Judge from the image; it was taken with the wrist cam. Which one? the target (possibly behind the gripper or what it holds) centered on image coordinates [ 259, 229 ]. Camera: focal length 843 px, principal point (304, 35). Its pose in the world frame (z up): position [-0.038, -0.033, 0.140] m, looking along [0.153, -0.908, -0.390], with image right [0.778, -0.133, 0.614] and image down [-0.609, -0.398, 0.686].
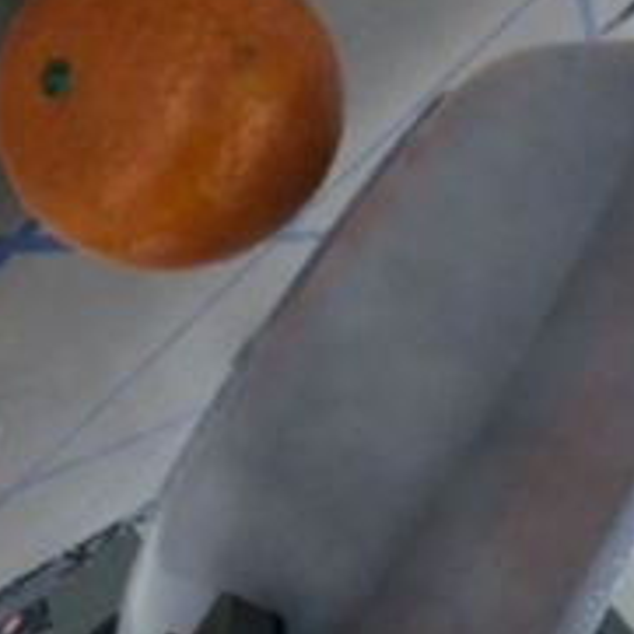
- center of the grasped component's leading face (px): (310, 297)
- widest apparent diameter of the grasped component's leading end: 541 px
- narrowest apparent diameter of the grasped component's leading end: 38 px
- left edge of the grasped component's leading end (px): (150, 527)
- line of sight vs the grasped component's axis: 86°
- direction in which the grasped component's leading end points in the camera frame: [-0.81, -0.54, 0.24]
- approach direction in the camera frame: [-0.61, -0.69, 0.39]
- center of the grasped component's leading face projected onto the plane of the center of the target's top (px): (258, 229)
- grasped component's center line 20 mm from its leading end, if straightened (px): (372, 379)
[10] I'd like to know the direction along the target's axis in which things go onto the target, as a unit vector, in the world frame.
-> [0.00, 0.00, -1.00]
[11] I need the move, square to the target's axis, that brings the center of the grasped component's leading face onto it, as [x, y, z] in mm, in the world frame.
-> [0.2, -0.2, 0.0]
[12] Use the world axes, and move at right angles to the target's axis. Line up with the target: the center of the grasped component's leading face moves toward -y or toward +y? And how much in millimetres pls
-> Unclear from this view: somewhere between 8.0 mm -y and 4.0 mm +y. I'd look again from closer, or from another side.
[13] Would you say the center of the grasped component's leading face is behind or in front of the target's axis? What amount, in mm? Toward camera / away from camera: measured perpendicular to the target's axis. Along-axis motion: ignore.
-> Hard to tell from this view: somewhere between 6.0 mm in front and 7.0 mm behind. I'd look again from closer, or from another side.
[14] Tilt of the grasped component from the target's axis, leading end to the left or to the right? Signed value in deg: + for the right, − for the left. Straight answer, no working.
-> -15
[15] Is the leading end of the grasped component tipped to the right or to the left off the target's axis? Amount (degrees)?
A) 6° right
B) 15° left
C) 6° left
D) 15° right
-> B
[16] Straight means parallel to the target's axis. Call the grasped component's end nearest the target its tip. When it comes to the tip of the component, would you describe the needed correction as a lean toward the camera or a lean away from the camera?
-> Away
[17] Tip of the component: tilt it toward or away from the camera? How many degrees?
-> Away, 5°
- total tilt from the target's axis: 16°
